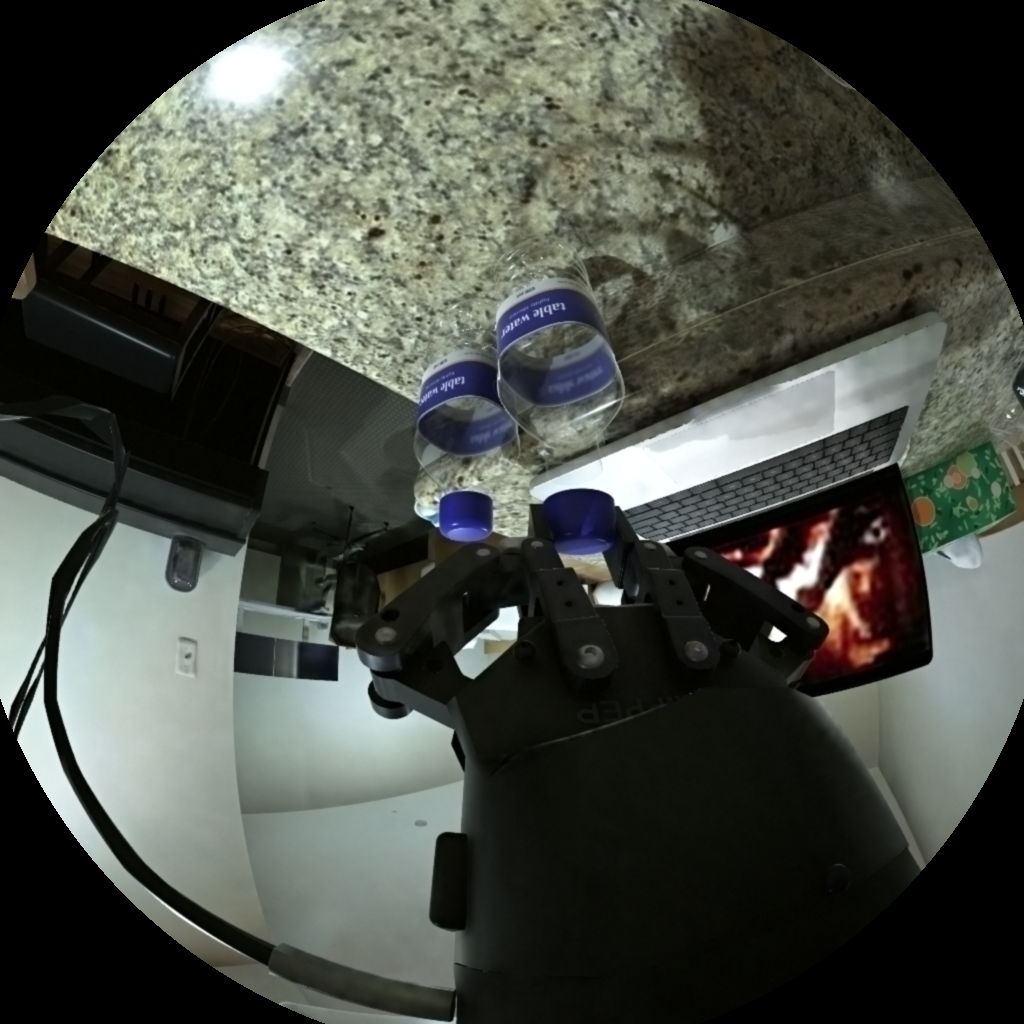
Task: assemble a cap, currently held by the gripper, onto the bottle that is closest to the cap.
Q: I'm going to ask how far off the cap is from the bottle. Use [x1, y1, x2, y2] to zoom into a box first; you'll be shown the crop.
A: [500, 450, 640, 590]
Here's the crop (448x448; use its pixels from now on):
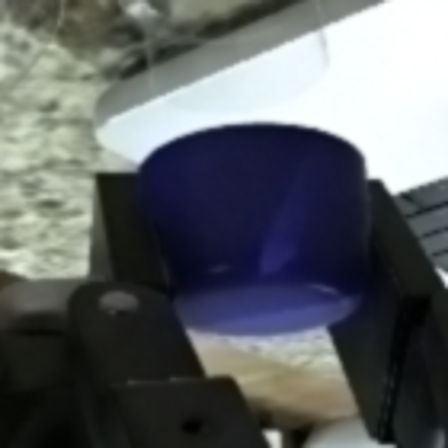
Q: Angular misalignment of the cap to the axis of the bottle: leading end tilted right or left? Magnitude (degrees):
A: 4.1 degrees right
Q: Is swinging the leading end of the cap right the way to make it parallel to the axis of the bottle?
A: no
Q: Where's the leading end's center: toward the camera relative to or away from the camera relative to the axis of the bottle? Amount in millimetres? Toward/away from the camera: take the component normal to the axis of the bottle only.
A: 2 mm away
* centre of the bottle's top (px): (239, 72)
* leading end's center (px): (252, 171)
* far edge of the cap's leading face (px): (257, 214)
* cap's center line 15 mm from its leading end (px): (256, 275)
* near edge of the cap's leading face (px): (245, 121)
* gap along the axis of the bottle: 14 mm
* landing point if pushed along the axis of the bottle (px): (240, 79)
